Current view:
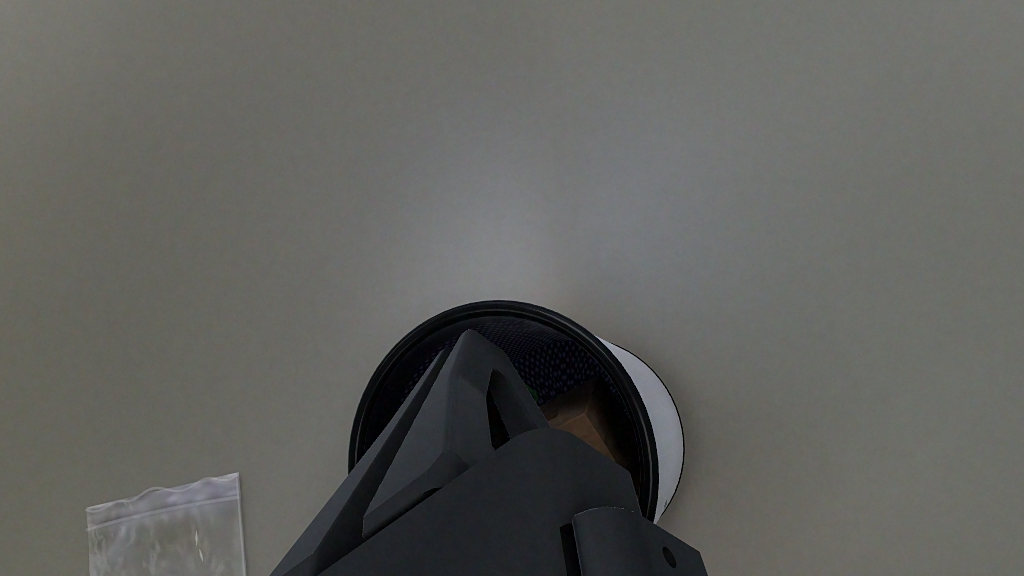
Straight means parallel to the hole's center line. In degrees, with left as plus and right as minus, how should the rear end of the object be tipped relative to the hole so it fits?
-16°

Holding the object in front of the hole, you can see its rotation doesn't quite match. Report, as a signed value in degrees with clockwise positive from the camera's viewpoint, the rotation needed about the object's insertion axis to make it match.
-11 degrees

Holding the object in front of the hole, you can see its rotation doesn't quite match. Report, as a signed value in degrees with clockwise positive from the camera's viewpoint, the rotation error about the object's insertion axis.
+11 degrees

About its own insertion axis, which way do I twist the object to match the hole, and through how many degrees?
Counterclockwise, through 11 degrees.

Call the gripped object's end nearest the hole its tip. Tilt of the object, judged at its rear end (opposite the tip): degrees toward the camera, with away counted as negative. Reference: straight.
18°

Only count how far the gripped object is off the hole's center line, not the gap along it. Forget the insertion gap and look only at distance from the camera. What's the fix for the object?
Move it away from the camera.
